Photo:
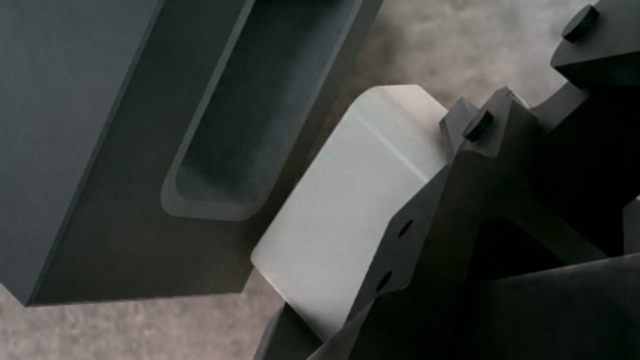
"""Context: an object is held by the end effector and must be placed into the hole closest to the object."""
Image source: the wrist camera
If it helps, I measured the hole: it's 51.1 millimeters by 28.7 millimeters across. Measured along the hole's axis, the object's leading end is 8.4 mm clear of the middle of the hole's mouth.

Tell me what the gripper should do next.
Swing the object's tail end 13.0° up in the image and 8.9° towards the camera, pivoting on its leading end. Roll it 12.0° clockwise, as seen from its tail end. Shift the object 9.0 mm up in the image and 24.3 mm towards the camera. Then slide it straight in.
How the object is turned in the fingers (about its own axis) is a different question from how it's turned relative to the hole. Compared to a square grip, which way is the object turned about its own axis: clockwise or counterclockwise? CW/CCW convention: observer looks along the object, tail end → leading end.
Counterclockwise
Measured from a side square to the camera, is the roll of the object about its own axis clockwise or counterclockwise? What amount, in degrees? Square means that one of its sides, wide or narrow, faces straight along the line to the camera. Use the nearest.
Counterclockwise, 27.4°
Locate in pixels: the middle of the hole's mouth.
(269, 86)
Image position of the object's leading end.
(332, 174)
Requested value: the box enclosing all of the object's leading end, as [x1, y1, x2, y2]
[240, 82, 425, 266]
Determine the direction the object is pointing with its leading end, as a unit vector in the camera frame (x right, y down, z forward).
[-0.66, -0.67, 0.34]
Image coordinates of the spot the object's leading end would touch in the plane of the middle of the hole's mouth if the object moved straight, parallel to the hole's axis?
(305, 157)
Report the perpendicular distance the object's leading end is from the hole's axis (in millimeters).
25.9 mm
